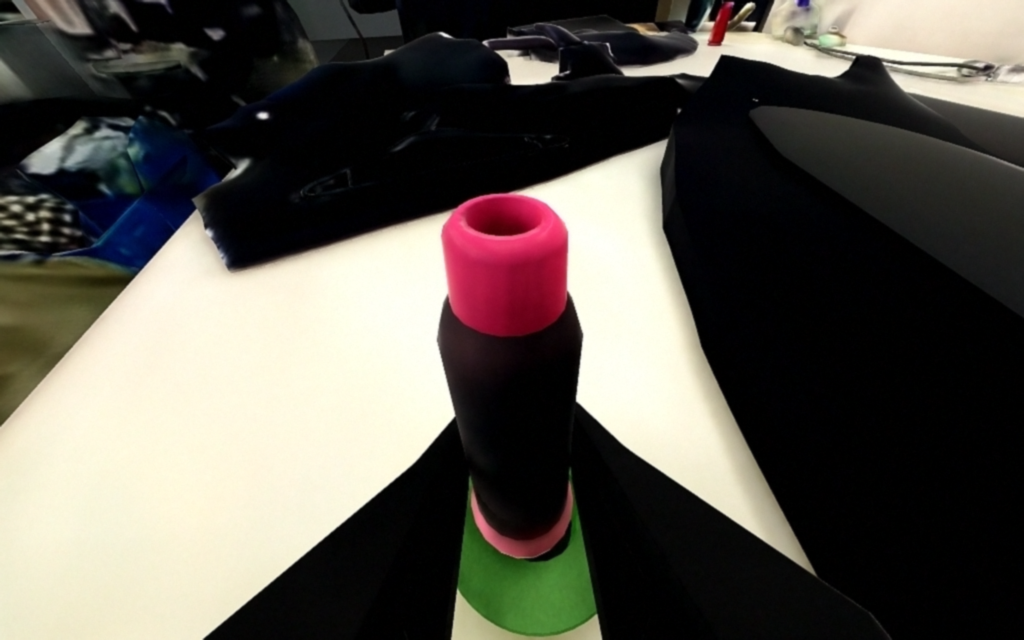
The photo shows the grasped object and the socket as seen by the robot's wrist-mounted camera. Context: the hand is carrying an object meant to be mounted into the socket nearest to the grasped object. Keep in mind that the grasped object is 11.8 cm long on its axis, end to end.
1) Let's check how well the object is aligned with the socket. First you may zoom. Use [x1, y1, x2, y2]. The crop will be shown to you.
[350, 150, 840, 640]
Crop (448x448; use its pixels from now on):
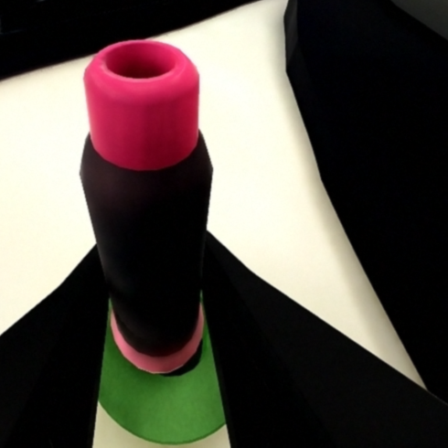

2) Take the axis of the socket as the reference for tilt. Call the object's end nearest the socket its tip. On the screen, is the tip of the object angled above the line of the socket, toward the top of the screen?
No

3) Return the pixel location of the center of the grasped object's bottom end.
(156,316)

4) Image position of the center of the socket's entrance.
(167,321)

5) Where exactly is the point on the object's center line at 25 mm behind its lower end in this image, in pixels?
(156,295)

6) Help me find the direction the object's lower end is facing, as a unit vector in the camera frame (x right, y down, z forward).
[0.03, 0.72, 0.70]

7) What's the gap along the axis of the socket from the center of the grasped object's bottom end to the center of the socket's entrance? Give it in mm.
Can't tell exactly when looking along the axis: about 7 to 25 mm. A side view would help.

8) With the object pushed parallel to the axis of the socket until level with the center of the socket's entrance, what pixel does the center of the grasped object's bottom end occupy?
(157,326)

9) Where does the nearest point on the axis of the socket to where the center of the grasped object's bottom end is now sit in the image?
(168,312)
